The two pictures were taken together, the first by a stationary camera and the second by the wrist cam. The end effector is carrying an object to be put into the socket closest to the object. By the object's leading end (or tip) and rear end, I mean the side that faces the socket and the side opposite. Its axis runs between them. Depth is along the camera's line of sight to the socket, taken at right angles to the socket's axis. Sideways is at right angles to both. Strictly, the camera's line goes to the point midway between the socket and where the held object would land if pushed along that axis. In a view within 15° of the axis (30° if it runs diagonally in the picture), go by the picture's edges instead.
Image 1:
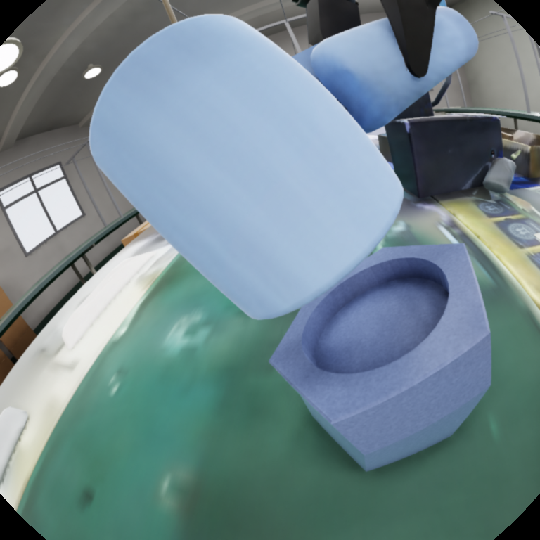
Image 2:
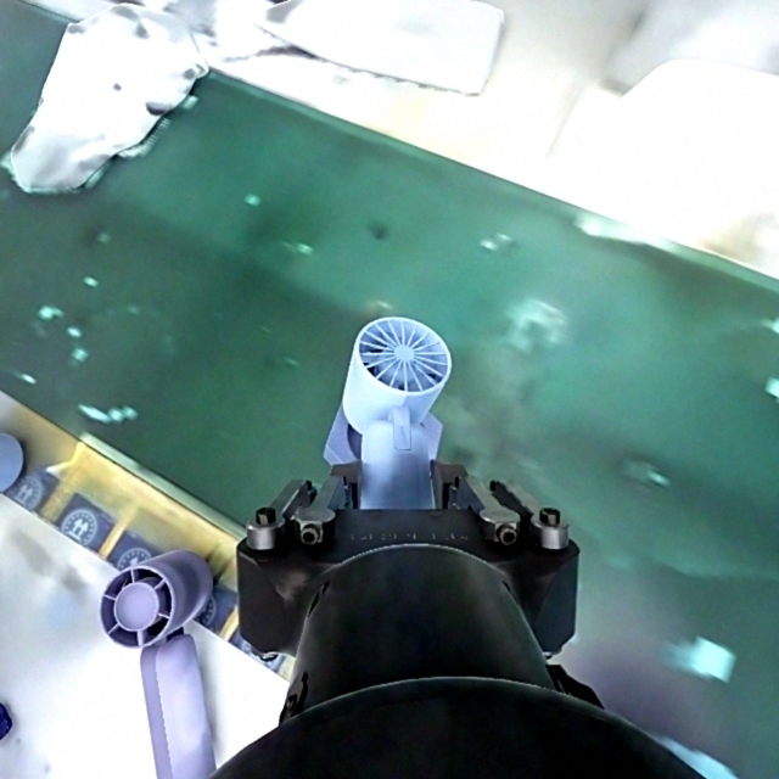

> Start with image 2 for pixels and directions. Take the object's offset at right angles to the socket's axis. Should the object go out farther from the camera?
No

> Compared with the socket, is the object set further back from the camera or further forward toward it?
Further back

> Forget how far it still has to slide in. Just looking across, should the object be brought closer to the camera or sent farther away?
closer

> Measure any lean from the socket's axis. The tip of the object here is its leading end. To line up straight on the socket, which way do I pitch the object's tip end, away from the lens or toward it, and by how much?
Away from the lens, 8°

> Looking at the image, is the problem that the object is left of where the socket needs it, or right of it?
It's left of it.

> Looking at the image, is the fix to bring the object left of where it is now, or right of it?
The fix is to bring it right.

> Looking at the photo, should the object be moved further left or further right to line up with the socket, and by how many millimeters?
Further right, 11 mm
